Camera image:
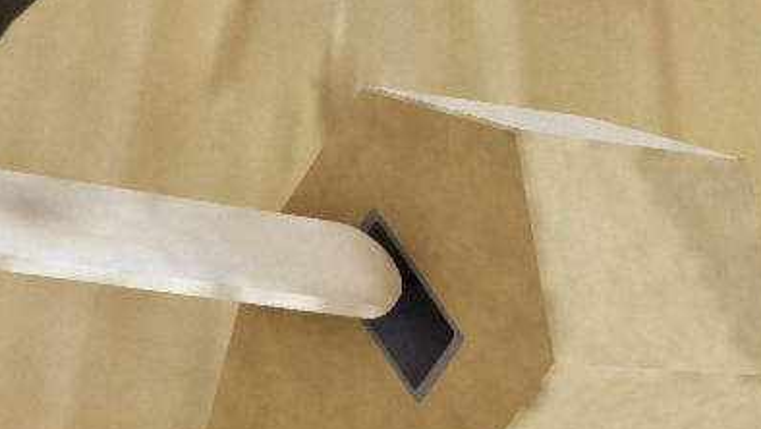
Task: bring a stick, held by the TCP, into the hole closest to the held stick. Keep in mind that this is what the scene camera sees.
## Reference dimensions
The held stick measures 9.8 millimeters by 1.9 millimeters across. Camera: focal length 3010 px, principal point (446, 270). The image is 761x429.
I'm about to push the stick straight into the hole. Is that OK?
No. Swing the stick's back end 3° toward the bottom of the picture and 5° nearer to the camera, pivoting on its leading end. Roll it 6° anticlockwise, as seen from its back end. Shift the stick 0.25 cm toward the bottom of the picture and 0.27 cm further from the camera. Then push it straight in.
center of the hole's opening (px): (395, 304)
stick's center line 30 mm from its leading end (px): (105, 234)
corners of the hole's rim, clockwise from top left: (376, 218), (456, 334), (415, 392), (337, 276)
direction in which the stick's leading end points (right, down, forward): [0.77, 0.12, 0.62]
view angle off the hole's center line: 47°
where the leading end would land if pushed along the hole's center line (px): (418, 278)
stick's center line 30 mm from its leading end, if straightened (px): (124, 253)
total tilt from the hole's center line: 6°
